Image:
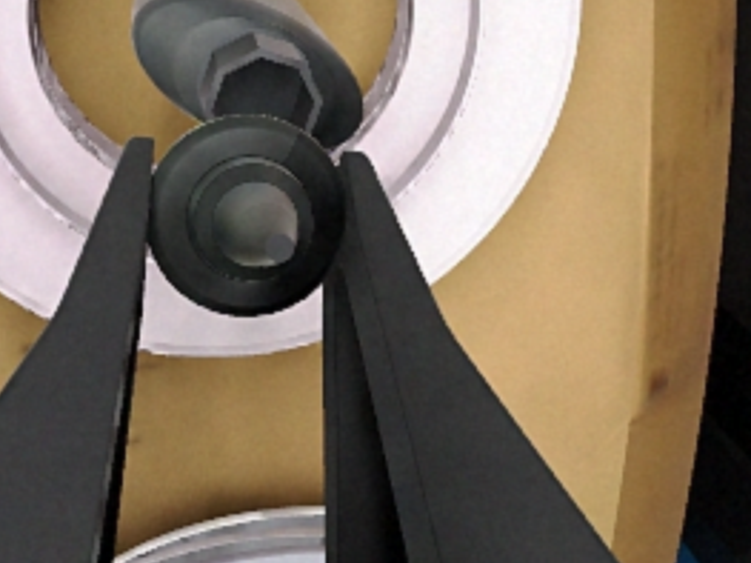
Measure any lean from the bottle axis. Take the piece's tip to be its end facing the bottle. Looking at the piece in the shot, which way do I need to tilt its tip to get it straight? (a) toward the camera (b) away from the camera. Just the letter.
a

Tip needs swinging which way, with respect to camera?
Toward the camera.

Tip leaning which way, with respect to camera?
Away from the camera.

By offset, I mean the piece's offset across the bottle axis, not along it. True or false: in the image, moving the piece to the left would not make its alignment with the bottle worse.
False

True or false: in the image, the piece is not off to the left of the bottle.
False

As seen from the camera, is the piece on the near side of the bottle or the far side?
far

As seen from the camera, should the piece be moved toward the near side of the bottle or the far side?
near

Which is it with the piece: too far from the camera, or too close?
Too far from the camera, 1 mm.
